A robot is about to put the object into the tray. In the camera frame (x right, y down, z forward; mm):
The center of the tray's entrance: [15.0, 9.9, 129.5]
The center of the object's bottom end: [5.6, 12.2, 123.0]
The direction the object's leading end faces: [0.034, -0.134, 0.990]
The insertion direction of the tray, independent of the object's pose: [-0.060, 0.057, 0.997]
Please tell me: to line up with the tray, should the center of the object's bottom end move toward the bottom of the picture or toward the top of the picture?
Up
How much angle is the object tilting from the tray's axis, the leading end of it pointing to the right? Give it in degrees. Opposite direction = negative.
5
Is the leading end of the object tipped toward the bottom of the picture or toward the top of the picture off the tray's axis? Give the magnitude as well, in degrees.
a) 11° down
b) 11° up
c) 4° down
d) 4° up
b
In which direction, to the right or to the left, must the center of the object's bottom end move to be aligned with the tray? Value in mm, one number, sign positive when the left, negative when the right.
-9.8
